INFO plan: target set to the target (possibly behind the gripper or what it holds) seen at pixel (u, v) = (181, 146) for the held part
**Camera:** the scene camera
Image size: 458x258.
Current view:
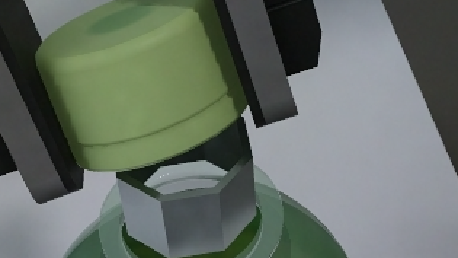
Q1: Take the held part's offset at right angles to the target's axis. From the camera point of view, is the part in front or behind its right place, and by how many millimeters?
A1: In front, 2.4 mm
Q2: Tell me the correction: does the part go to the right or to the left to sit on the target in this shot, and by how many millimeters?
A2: To the right, 2.6 millimeters
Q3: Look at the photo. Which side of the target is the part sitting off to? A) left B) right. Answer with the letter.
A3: A
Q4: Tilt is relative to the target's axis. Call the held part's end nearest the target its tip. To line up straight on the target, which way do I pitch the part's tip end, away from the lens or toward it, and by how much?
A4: Away from the lens, 24°
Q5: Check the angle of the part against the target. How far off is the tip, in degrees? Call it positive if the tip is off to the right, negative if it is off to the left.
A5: +12°
